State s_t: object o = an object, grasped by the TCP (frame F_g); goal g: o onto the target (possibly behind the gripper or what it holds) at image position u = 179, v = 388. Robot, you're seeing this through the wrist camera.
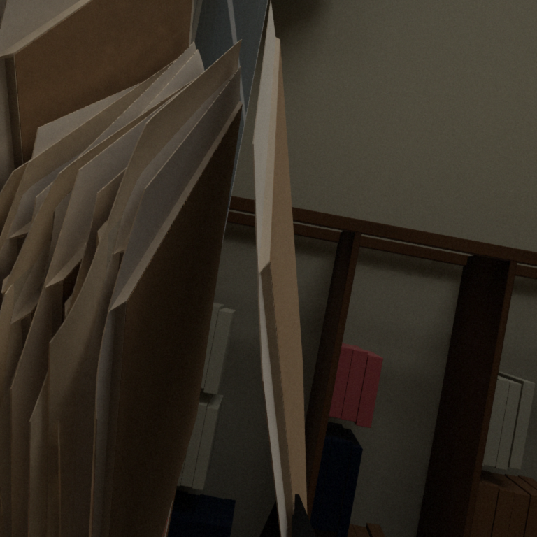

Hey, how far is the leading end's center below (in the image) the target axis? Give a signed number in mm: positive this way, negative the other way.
-26.1

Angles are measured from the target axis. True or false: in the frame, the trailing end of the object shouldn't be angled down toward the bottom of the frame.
False

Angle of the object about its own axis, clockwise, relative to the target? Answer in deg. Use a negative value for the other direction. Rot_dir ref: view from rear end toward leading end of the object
-5.9

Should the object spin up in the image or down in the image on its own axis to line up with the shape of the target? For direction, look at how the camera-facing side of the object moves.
up

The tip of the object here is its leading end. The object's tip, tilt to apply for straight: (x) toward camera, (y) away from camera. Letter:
x

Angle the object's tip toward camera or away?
toward
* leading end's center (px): (287, 337)
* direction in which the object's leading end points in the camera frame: [-1.00, 0.06, 0.07]
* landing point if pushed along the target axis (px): (192, 319)
